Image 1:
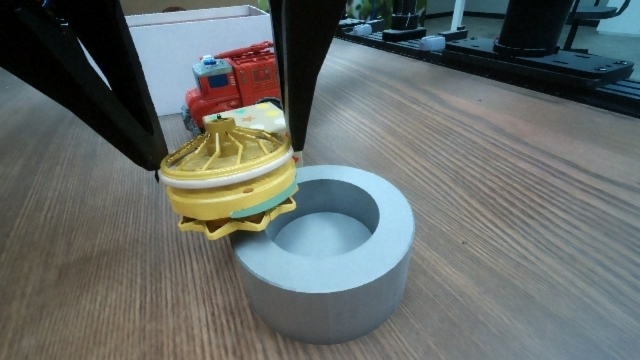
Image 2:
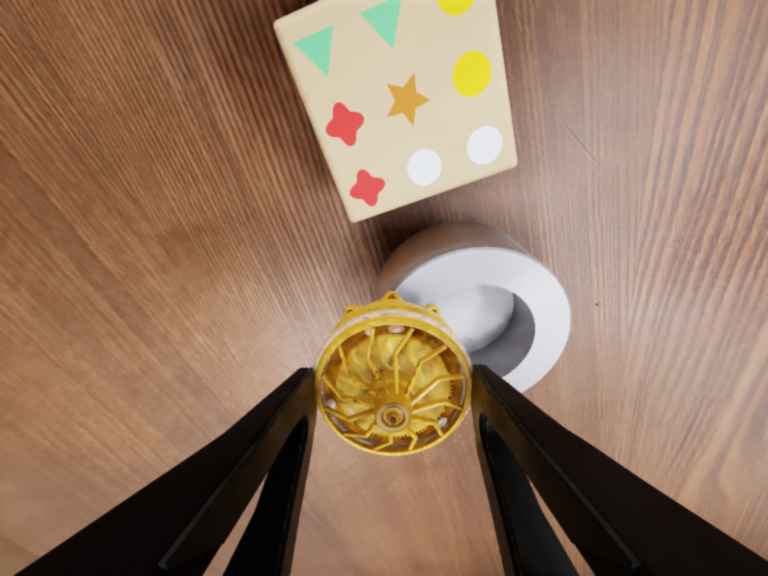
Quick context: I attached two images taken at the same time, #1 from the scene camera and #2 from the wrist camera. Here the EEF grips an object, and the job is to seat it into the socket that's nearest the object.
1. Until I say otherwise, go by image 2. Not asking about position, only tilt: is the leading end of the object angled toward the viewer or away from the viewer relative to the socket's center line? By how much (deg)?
Away, 11°
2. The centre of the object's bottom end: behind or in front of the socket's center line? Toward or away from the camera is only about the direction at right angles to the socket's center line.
In front
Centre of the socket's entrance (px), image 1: [320, 211]
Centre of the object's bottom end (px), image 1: [241, 204]
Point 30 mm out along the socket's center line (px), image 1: [316, 154]
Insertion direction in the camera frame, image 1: [0.06, 0.82, 0.57]
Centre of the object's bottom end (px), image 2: [391, 353]
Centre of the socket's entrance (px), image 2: [471, 340]
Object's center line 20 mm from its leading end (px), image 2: [392, 383]
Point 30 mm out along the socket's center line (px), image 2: [495, 396]
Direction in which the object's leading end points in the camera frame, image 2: [0.01, -0.28, 0.96]
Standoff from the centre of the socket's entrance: 10.0 mm
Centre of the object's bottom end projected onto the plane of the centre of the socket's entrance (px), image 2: [390, 337]
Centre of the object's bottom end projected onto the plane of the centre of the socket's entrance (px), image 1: [246, 222]
